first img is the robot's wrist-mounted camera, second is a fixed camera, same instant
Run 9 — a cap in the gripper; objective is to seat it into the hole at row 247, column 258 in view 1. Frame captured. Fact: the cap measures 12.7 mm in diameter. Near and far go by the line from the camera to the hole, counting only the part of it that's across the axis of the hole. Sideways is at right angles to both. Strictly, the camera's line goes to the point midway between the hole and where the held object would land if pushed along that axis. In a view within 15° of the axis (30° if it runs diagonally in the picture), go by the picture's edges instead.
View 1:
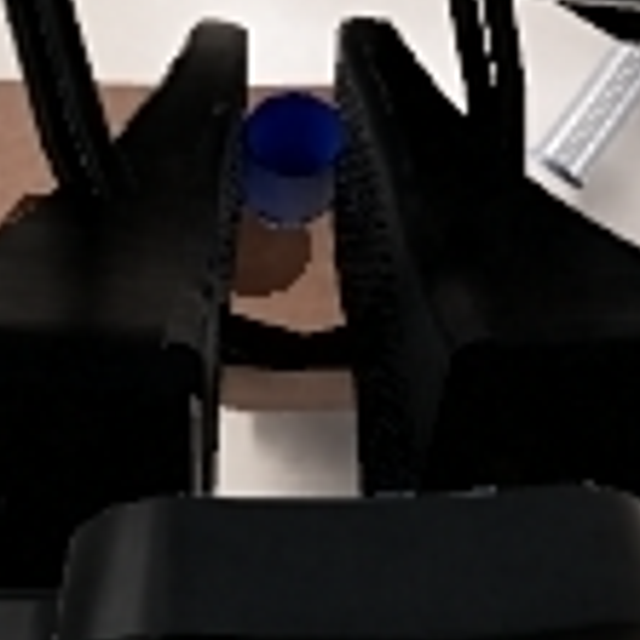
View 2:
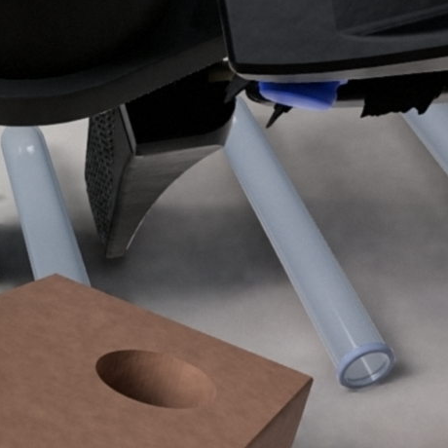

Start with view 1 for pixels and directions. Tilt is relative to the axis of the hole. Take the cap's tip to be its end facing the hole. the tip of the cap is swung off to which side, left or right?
left
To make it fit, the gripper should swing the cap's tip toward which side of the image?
Right
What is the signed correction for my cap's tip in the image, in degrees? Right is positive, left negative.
15°
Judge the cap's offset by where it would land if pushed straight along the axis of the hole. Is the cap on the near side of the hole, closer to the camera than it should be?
Yes
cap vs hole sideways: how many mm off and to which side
8 mm, right
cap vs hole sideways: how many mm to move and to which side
8 mm, left
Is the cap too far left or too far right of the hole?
right
